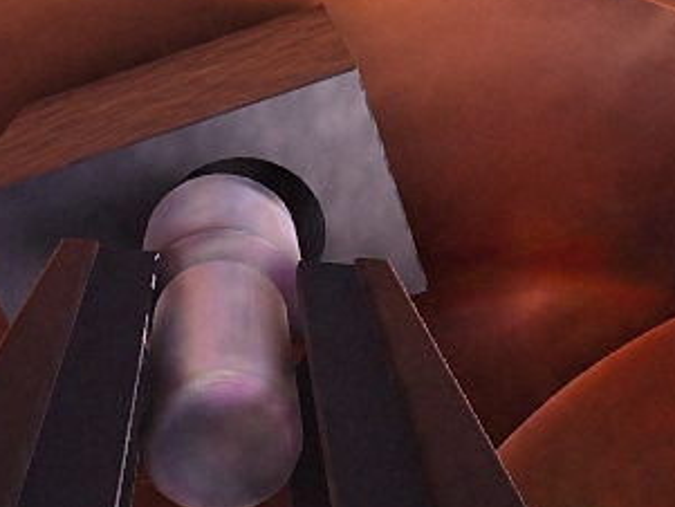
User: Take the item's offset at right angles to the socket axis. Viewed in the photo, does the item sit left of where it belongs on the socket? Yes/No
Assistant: Yes
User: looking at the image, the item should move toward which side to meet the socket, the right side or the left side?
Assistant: the right side
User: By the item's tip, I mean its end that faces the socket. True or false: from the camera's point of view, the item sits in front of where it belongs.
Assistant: False
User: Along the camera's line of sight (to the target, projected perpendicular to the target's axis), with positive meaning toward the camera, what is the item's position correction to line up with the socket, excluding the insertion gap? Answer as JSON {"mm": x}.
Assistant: {"mm": 1}
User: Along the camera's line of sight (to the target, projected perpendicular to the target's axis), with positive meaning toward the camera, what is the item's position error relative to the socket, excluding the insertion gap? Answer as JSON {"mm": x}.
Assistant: {"mm": -1}
